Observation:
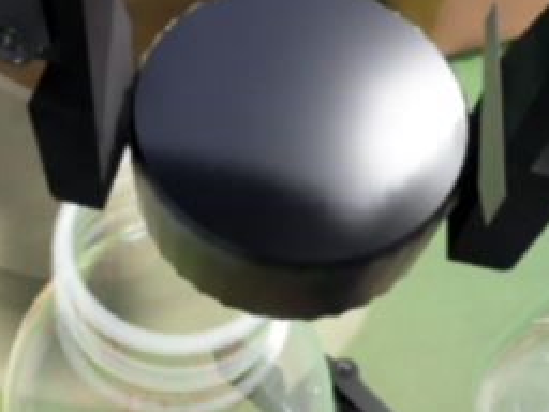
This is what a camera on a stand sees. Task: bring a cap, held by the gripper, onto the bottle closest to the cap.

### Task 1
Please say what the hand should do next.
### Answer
Swing the cap's upper end 7° to the far side, pivoting on its leading end. Move the cap 13.7 mm left and 8.2 mm to the near side. Then slide it straight on.
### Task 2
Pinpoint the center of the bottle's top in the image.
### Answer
(173, 231)
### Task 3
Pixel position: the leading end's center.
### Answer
(281, 174)
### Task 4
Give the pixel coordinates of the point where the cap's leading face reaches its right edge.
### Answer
(436, 193)
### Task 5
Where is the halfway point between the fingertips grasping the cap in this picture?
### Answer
(280, 178)
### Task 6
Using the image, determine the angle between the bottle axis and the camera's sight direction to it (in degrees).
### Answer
30°
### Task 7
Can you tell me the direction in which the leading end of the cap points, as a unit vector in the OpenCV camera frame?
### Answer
[0.07, 0.54, 0.84]
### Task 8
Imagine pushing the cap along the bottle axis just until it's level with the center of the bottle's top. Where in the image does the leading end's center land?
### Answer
(277, 195)
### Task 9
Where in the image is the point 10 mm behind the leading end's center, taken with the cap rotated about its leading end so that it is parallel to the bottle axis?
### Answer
(291, 129)
